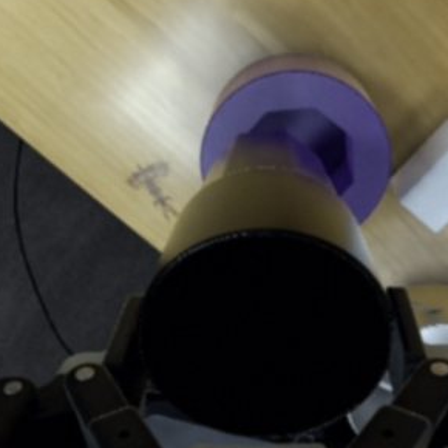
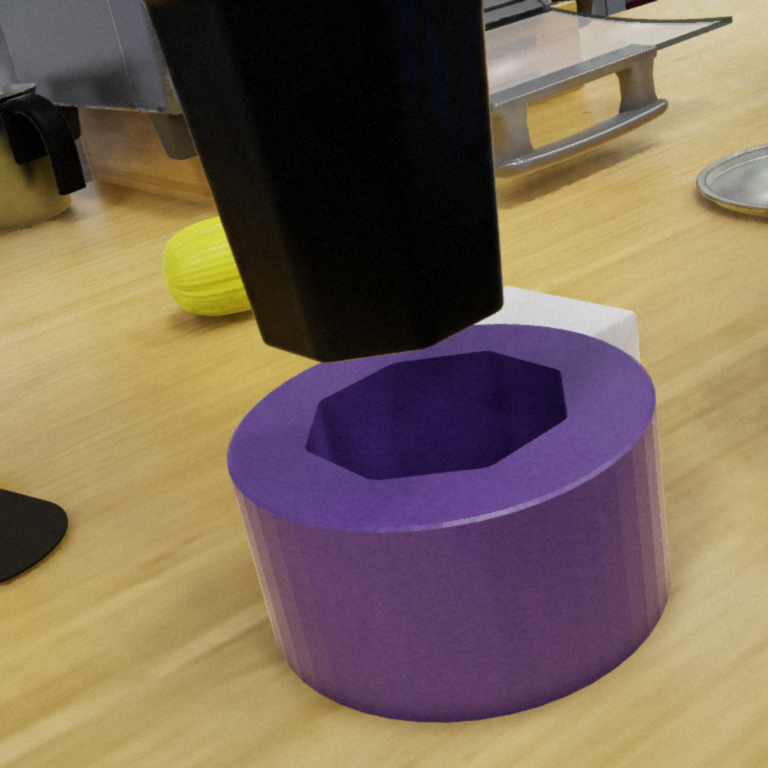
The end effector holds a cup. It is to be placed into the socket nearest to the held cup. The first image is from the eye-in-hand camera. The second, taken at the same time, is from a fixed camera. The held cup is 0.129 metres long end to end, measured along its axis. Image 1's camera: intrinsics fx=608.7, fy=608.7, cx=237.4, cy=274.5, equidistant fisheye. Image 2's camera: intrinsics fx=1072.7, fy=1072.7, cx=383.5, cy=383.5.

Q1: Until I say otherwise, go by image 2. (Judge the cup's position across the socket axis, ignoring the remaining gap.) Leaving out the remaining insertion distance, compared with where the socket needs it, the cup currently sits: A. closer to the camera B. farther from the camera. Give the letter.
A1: A
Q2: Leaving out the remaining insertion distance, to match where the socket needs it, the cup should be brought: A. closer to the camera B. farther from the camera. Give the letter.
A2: B
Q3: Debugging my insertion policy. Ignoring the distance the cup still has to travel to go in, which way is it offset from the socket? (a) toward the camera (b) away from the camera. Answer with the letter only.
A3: a
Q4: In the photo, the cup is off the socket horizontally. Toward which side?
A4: The left side
